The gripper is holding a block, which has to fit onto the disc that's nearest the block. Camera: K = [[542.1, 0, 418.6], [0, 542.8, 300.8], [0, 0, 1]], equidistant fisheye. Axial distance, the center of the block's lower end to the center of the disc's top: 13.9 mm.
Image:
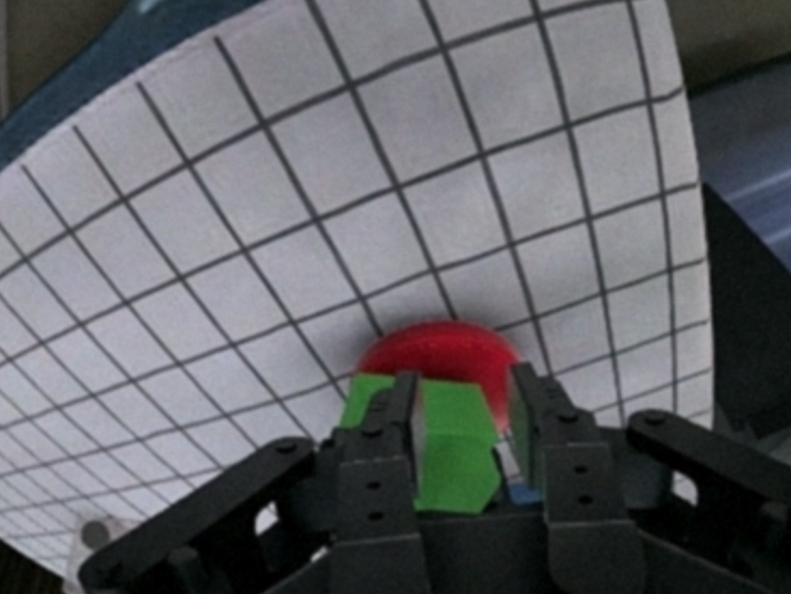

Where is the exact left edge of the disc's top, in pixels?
(352, 413)

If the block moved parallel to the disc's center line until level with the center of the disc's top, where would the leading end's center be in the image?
(400, 403)

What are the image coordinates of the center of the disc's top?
(439, 406)

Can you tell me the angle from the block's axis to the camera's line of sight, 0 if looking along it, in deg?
50

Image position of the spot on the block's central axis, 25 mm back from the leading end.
(411, 461)

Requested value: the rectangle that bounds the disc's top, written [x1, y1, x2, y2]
[351, 342, 525, 456]

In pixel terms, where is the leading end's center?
(401, 423)

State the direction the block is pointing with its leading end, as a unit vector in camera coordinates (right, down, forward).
[-0.20, -0.59, 0.79]

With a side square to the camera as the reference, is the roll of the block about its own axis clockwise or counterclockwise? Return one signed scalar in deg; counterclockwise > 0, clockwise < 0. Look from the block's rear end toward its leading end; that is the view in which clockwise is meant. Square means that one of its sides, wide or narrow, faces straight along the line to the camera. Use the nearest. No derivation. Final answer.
-26

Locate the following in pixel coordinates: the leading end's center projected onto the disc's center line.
(442, 426)

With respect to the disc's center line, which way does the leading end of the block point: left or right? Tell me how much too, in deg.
8 degrees left

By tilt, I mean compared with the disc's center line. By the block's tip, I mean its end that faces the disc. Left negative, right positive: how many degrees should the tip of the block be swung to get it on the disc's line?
8°

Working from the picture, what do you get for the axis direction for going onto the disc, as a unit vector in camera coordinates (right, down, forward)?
[-0.06, -0.63, 0.78]

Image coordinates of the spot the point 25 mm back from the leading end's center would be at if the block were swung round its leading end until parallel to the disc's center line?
(403, 463)
